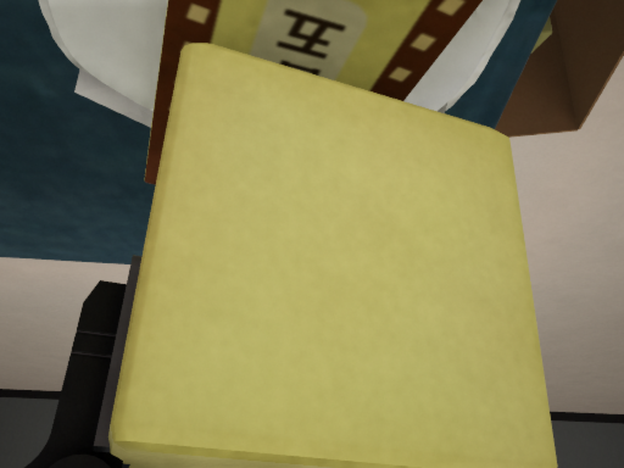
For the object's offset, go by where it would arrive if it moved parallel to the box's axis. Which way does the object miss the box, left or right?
right

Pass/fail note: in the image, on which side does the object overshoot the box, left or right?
Right

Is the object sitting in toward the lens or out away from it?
out
